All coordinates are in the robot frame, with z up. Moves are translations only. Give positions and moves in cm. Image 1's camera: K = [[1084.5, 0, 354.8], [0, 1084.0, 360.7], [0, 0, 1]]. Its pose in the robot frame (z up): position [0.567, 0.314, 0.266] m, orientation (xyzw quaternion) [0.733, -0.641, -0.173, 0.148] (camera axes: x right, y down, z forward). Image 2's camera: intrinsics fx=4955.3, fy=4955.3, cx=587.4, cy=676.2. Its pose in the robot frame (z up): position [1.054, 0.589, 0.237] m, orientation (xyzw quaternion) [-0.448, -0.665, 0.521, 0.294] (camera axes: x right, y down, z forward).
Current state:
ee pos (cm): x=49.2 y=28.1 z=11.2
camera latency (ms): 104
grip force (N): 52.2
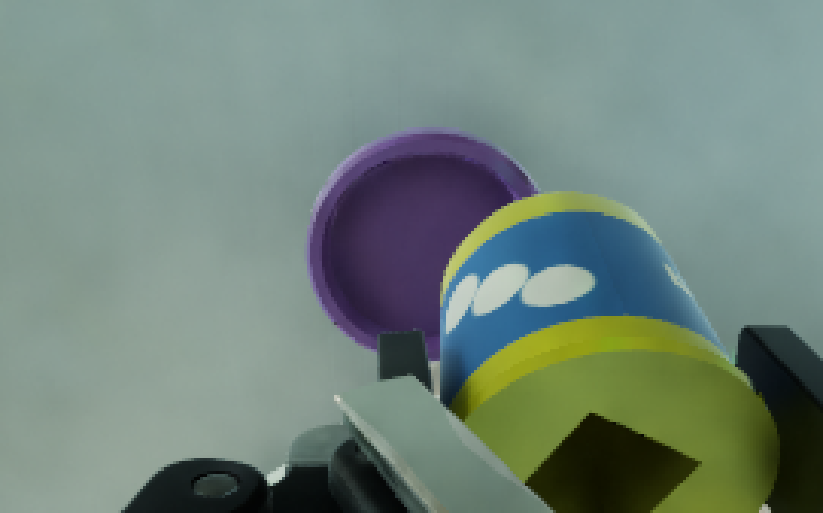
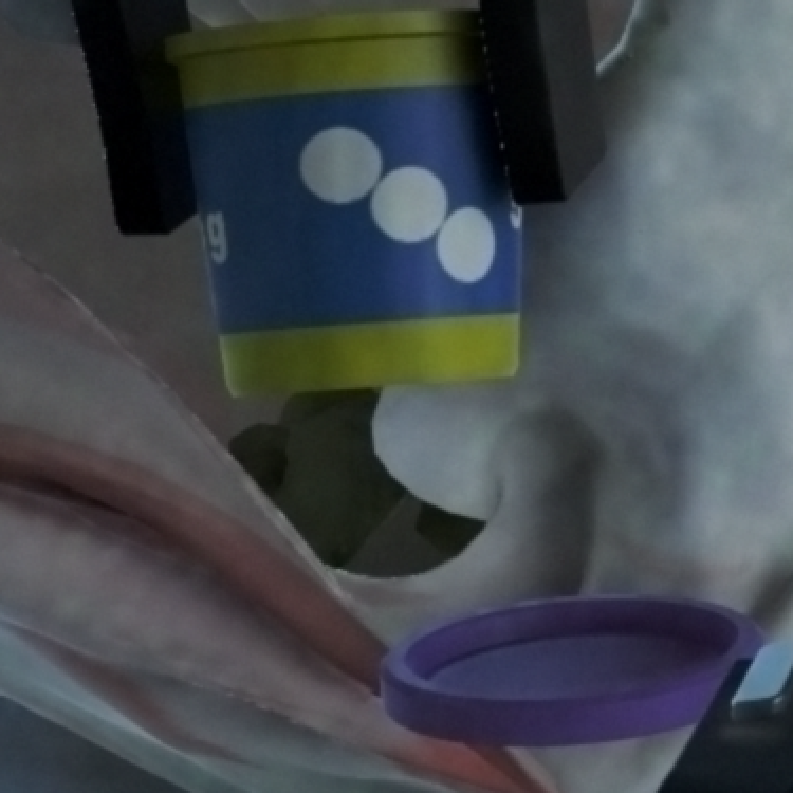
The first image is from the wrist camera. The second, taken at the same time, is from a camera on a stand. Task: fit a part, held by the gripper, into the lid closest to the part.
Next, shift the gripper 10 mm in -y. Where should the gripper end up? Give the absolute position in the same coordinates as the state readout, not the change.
x=49.2 y=27.1 z=11.2
